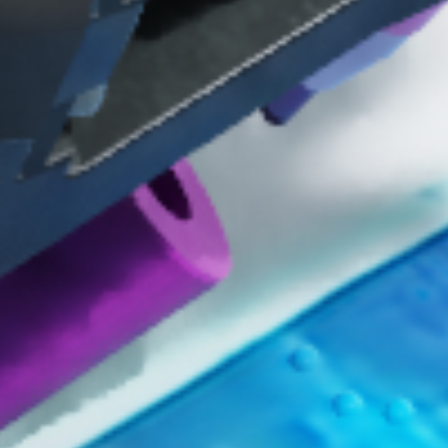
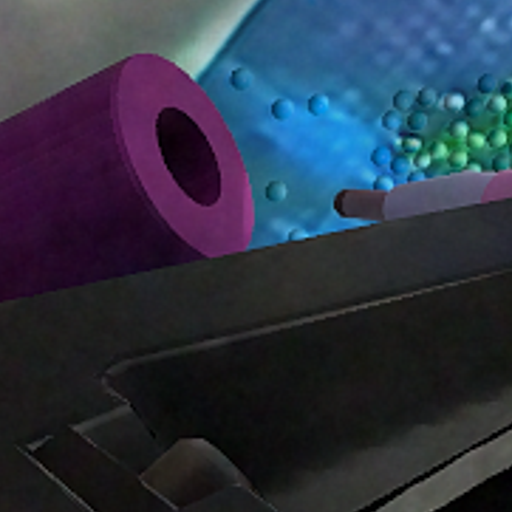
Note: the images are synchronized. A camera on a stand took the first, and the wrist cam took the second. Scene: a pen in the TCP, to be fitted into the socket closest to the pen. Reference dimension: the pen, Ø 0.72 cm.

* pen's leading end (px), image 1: (272,114)
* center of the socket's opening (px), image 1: (154,169)
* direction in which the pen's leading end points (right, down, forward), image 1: [-0.53, 0.53, 0.65]
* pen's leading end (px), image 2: (341,202)
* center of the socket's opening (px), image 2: (189,156)
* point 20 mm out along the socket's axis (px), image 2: (381,65)
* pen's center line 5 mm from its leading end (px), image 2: (387,206)
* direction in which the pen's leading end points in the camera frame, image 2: [-0.80, -0.08, 0.59]
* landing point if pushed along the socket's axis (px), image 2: (219,256)
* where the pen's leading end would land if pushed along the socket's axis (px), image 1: (138,204)

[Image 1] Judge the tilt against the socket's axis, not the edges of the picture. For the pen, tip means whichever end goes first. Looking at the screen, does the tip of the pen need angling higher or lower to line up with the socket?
Higher

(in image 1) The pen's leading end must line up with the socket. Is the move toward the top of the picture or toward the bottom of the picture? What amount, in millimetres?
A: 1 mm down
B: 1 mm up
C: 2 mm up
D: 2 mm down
C

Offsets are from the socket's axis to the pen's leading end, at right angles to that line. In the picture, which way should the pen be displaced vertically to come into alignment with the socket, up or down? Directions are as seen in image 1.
Up

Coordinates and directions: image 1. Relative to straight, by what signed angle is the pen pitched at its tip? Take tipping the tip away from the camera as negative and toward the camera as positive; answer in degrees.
-29°

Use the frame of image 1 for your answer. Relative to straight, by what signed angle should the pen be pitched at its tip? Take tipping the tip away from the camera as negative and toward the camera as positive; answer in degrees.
+29°

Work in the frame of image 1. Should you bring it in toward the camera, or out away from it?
Out away from it
